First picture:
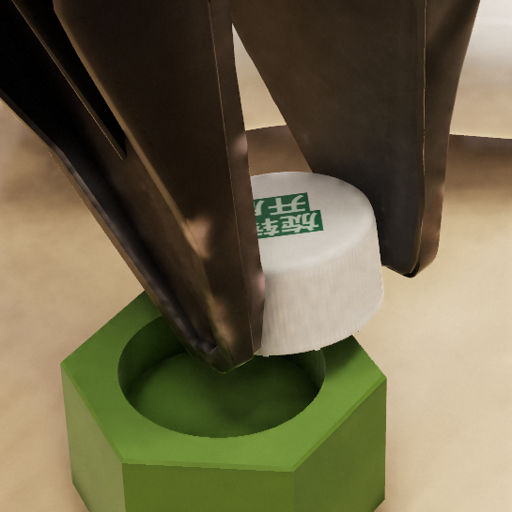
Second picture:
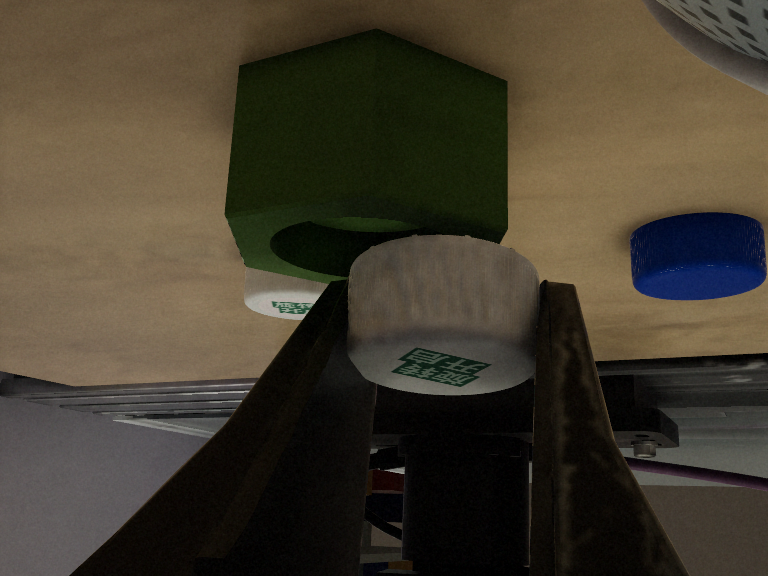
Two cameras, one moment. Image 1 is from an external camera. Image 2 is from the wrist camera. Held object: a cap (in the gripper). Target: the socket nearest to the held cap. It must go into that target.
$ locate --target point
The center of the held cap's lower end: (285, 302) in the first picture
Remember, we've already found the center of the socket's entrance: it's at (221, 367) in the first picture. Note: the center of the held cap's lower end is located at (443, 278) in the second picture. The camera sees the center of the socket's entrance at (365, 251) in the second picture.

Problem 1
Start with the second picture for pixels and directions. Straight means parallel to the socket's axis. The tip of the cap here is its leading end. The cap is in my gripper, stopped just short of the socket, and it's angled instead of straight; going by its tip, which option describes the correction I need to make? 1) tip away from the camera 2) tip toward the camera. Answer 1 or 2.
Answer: 2
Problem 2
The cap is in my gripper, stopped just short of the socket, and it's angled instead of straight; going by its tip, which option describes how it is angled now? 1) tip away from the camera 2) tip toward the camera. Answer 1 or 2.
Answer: 1
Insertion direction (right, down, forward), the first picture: [0.09, 0.79, 0.60]
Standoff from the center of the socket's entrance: 5.2 mm
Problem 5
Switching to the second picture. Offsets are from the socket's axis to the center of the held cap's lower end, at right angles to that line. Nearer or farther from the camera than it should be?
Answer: nearer
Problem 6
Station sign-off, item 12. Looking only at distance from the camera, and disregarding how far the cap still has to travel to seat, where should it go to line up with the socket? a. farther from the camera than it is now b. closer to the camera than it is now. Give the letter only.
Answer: a
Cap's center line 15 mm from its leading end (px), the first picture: (273, 218)
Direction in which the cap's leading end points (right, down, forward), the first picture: [0.17, 0.86, 0.49]
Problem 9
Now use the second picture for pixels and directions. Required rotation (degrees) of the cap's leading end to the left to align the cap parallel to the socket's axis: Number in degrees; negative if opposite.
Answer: +2
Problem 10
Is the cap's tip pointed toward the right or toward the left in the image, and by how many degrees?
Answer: Toward the right, 2°
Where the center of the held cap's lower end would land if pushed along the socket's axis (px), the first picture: (285, 328)
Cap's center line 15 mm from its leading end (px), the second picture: (440, 366)
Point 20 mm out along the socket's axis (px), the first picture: (216, 263)
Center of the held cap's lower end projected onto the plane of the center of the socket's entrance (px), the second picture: (444, 247)
